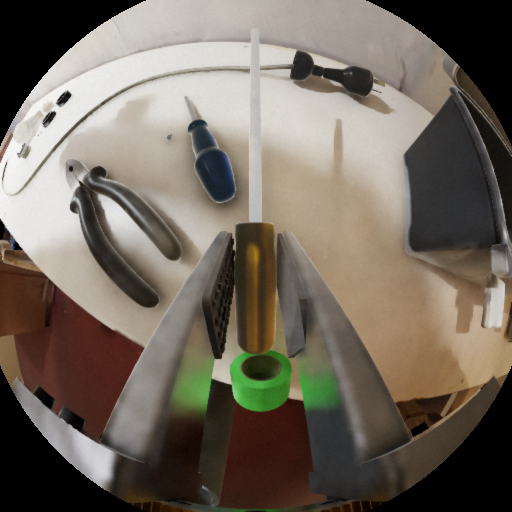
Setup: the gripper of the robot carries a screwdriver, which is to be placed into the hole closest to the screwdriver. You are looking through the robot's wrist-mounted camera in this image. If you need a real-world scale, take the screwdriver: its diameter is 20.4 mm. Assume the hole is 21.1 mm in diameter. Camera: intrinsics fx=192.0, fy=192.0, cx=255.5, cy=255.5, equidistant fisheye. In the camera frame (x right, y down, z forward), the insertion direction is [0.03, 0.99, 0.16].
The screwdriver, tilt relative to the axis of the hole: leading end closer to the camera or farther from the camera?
closer
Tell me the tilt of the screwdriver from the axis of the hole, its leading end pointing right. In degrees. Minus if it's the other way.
-1.3
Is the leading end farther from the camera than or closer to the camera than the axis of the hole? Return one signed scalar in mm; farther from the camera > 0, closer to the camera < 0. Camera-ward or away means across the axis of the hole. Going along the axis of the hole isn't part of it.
5.2
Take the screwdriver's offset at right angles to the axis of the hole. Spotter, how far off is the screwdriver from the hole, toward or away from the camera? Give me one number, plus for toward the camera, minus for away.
-5.2 mm
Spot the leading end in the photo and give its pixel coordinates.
(255, 347)
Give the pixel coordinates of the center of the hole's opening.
(260, 366)
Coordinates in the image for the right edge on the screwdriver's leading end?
(271, 346)
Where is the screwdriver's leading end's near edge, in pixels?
(255, 356)
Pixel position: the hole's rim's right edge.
(280, 365)
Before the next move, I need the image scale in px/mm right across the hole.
1.8
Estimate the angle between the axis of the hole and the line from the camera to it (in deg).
47.7 degrees
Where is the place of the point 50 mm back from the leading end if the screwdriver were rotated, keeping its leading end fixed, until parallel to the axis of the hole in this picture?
(252, 255)
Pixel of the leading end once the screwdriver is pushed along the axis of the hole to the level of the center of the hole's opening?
(256, 361)
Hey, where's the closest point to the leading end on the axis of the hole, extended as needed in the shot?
(260, 352)
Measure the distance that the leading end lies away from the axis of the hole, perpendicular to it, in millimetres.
5.7 mm
